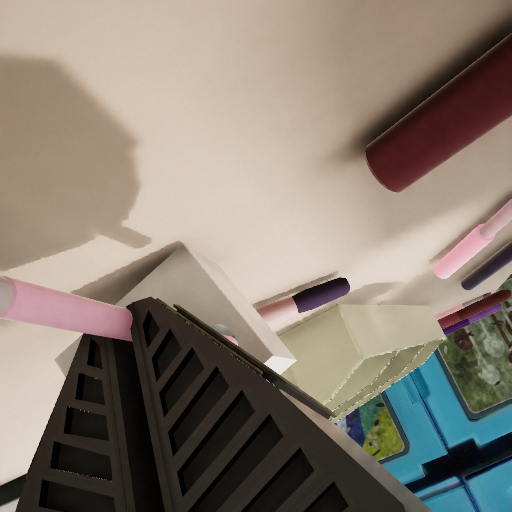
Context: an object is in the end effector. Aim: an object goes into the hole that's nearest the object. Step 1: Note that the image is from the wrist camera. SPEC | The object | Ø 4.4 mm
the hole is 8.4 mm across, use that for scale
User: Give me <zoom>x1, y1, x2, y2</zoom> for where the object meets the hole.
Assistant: <zoom>170, 290, 290, 410</zoom>
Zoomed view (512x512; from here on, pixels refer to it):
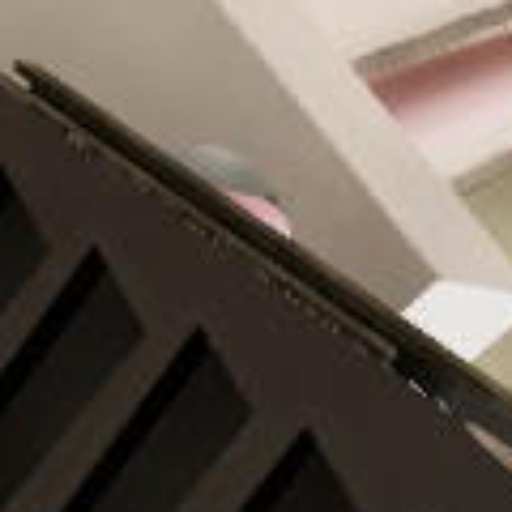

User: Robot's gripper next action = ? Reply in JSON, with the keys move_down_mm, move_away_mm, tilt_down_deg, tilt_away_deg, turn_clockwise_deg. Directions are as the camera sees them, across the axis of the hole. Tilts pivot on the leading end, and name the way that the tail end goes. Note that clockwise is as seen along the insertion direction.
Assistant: {"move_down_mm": -0.3, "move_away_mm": 4.8, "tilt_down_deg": 1, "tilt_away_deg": -6, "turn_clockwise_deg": 0}
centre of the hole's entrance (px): (201, 228)
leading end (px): (254, 244)
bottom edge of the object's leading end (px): (245, 289)
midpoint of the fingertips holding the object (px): (0, 241)
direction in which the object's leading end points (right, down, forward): [0.34, 0.24, 0.91]
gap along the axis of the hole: 5.9 mm
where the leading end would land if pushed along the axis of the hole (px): (288, 251)
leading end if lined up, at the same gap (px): (163, 220)
